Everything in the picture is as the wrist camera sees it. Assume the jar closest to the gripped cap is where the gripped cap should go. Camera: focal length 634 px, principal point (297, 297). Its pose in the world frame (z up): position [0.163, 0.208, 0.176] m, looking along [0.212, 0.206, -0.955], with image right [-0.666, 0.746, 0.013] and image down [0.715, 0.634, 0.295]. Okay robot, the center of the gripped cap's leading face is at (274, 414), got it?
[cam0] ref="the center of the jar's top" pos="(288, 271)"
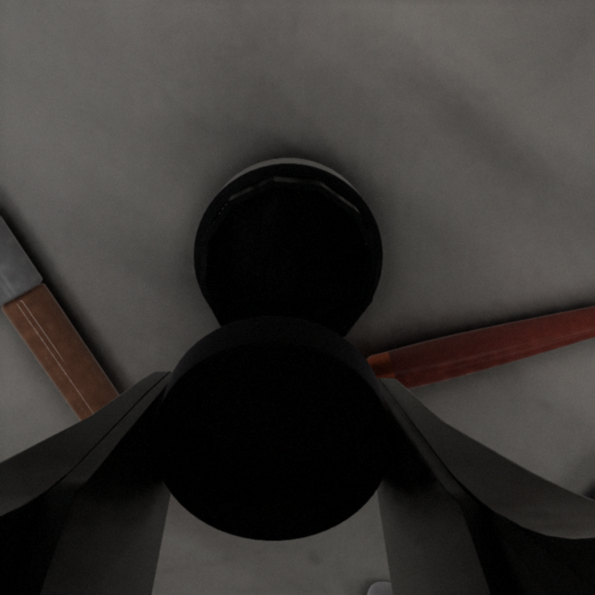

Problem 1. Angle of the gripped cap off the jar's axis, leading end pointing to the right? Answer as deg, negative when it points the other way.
0
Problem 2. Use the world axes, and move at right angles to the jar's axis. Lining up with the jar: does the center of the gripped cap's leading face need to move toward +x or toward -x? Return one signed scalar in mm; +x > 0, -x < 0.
-23
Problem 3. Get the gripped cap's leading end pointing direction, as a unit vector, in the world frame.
[-0.07, -0.06, -1.00]
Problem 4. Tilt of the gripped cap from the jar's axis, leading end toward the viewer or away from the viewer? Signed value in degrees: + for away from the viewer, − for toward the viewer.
-6
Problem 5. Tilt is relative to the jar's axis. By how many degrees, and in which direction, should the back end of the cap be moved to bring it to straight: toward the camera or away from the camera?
6°, toward the camera
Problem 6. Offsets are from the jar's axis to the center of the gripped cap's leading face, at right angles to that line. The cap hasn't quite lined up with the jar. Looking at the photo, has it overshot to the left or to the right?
It has overshot to the left.
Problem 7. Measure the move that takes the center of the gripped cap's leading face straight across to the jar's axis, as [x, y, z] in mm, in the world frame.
[-22.8, -16.0, 0.0]
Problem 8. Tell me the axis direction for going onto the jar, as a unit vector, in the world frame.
[0.00, 0.00, -1.00]
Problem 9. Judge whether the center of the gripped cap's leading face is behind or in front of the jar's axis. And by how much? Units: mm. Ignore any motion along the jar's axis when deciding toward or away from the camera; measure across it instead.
28 mm behind
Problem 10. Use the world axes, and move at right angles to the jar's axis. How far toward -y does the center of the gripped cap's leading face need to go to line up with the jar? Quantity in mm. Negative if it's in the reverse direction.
+16
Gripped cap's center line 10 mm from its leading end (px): (272, 441)
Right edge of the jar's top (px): (378, 274)
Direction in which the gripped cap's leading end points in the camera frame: [-0.01, -0.39, 0.92]
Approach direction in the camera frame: [-0.01, -0.29, 0.96]
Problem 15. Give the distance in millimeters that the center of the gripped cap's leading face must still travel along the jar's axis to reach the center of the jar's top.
Hard to tell when looking along the axis: probably 9 to 24 mm. A look from the side would help.
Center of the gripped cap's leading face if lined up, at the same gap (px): (288, 292)
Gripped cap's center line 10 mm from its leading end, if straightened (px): (273, 437)
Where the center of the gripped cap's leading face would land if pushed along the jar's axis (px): (275, 382)
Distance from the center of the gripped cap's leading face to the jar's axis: 28 mm
